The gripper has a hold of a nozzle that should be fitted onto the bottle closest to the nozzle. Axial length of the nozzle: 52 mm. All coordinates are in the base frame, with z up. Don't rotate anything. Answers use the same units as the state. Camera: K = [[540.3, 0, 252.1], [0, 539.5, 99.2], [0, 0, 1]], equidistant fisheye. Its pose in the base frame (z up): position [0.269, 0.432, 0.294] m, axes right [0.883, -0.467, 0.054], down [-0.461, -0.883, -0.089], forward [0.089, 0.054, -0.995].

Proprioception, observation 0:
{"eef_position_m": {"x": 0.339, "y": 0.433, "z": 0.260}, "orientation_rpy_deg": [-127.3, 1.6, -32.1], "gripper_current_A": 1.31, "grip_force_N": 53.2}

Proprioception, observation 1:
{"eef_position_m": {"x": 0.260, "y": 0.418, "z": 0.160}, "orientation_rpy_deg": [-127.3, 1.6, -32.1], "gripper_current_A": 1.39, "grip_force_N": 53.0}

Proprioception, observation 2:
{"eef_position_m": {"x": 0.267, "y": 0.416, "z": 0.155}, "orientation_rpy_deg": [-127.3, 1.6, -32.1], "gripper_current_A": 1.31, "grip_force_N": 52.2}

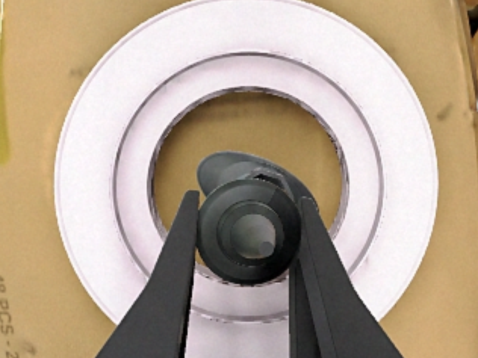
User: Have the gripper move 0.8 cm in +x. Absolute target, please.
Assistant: {"x": 0.275, "y": 0.416, "z": 0.155}
